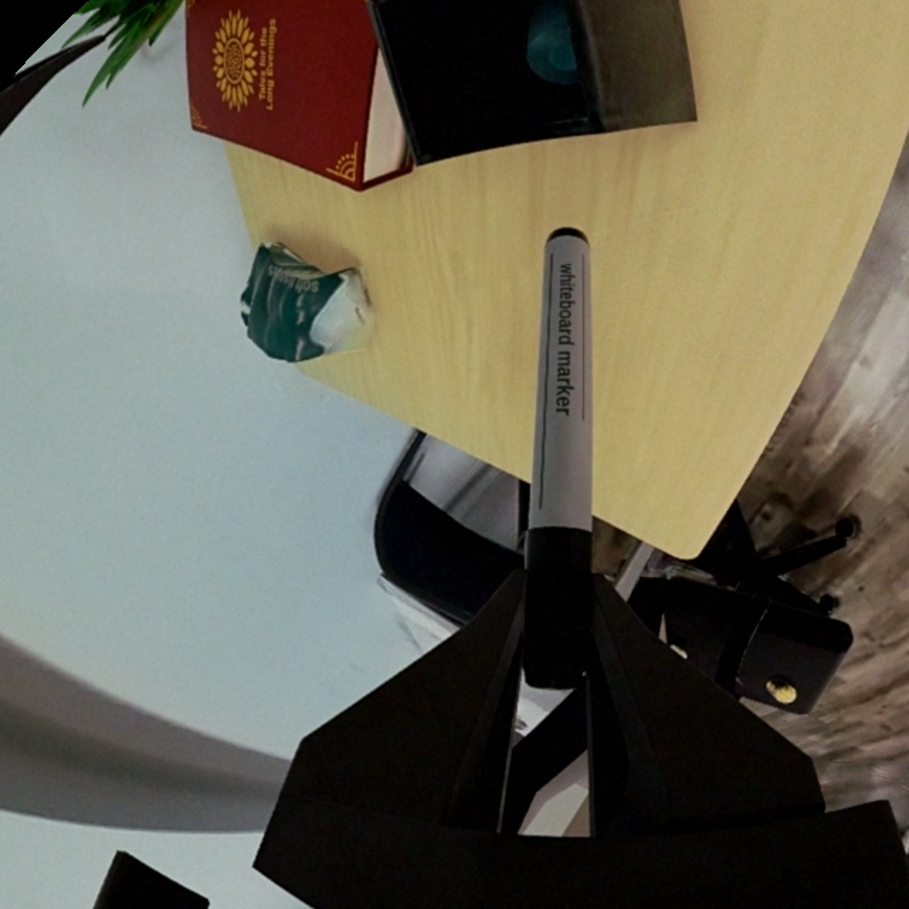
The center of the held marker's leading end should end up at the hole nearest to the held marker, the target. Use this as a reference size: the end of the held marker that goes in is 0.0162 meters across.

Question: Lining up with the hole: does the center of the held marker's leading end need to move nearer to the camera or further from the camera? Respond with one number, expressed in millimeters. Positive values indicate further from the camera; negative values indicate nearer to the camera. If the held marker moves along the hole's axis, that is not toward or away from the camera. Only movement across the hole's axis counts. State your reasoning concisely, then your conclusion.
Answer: Leading end at (567, 240), hole at (566, 58)
Gap along the axis ≈ 121.7 mm
Pushed straight in, it lands at (566, 52)
Its miss has a component of 5.4 px nearer to the camera
Scale that way ≈ 1.48 px/mm
Offset = 5.4 / 1.48 = 3.6 mm
So: 3.6

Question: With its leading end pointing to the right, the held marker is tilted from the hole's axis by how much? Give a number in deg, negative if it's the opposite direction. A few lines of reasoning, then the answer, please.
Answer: Leading end at (567, 240)
50 mm back along its center line: (565, 353)
If it were straight, that would be at (565, 370)
The difference has a component of 0.6 px to the left
At about 3.25 px/mm, that's 0.6 / 3.25 = 0.2 mm
Its tail end leans asin(0.2 / 50) = 0° that way
So: 0

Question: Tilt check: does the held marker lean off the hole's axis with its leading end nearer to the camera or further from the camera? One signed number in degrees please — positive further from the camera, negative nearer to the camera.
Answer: 14

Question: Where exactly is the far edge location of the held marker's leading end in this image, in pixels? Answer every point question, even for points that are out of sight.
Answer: (567, 254)

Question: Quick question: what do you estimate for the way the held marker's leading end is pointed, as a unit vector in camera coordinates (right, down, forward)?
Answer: [0.05, -0.97, 0.23]

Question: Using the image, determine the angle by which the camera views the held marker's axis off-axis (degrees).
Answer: 43°
